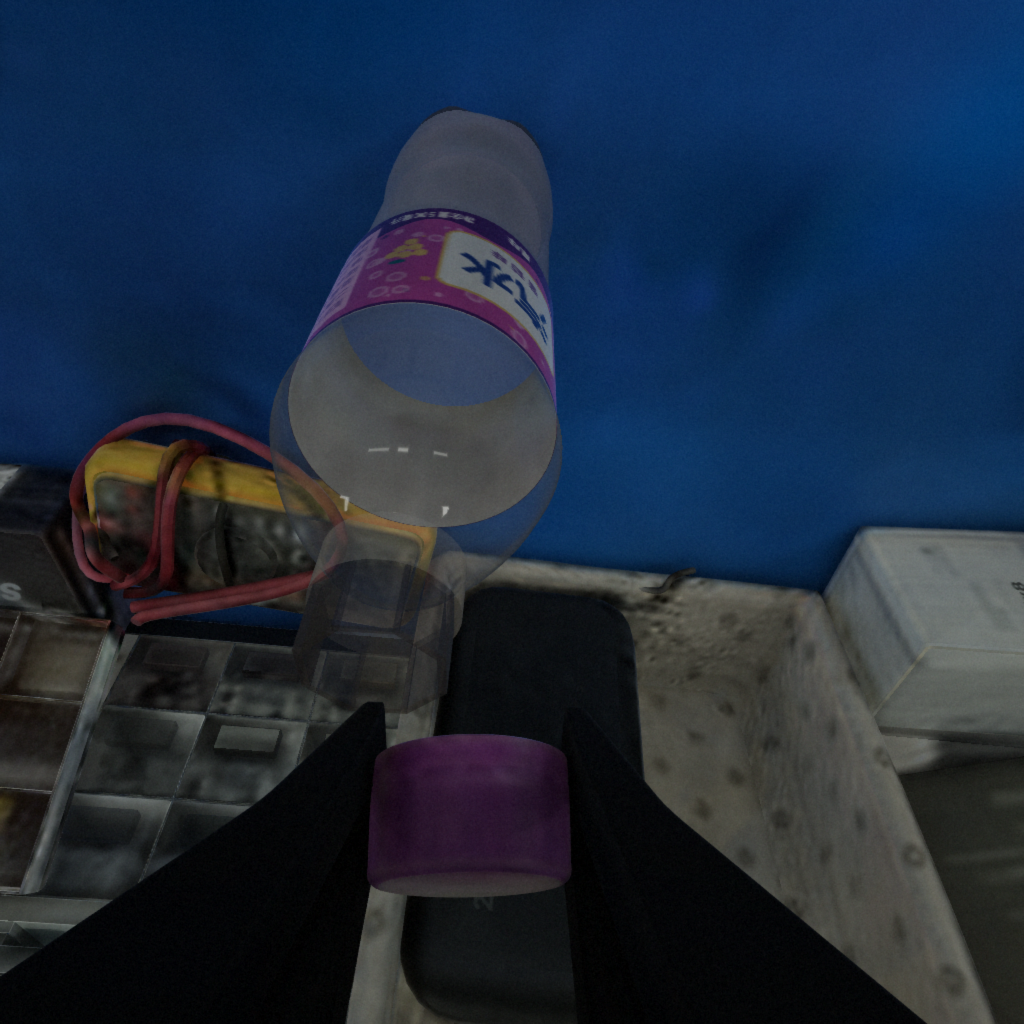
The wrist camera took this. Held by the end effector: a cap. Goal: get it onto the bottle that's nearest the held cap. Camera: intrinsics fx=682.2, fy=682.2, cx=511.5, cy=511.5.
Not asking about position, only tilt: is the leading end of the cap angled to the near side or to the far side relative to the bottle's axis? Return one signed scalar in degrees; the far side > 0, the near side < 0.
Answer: -11

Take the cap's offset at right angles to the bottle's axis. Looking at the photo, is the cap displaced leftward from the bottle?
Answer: No

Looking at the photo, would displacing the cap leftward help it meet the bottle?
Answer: Yes

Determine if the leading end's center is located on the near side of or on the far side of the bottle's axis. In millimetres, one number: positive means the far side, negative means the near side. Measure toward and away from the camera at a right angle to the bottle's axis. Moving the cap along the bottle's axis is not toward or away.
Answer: 9
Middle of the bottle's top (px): (371, 672)
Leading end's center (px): (471, 763)
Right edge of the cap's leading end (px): (565, 765)
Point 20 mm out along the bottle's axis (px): (344, 801)
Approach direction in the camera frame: [0.03, -0.68, 0.73]
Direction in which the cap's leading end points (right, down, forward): [-0.02, -0.81, 0.58]
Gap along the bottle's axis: 8 mm
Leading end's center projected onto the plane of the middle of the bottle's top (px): (474, 715)
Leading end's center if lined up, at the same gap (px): (361, 721)
